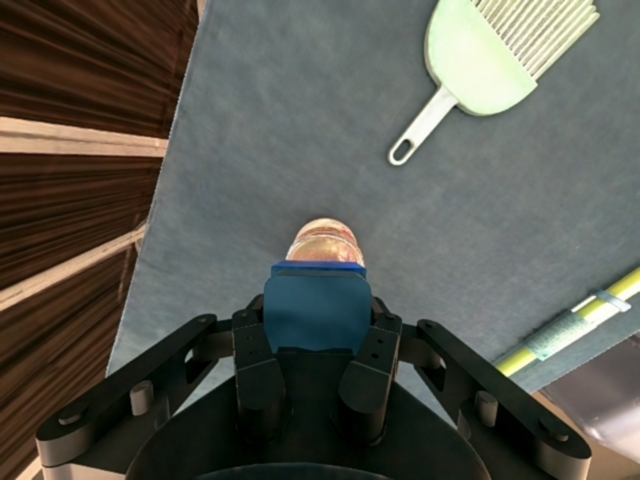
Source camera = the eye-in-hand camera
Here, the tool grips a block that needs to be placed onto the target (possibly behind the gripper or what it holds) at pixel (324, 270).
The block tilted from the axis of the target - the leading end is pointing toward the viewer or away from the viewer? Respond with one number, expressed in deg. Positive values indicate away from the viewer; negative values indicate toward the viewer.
22

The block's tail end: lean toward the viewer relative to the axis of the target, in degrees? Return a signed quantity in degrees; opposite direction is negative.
22

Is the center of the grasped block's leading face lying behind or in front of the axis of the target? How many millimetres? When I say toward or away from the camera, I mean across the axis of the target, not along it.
Behind, 1.3 mm

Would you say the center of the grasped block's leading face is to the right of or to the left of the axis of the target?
Left

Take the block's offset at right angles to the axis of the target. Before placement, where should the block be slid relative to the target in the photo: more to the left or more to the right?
It should be slid more to the right.

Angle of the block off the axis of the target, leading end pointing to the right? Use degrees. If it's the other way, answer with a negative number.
0
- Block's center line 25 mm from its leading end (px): x=318, y=308
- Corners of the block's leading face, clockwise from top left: x=282, y=259, x=357, y=261, x=355, y=336, x=280, y=334
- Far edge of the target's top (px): x=322, y=303
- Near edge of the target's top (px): x=326, y=233
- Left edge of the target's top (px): x=284, y=268
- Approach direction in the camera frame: [0.04, -0.38, 0.93]
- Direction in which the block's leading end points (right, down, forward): [0.02, 0.00, 1.00]
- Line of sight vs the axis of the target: 31°
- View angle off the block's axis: 17°
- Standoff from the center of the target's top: 41.6 mm
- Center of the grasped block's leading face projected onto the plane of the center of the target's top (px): x=320, y=271
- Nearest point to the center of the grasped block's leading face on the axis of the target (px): x=323, y=297
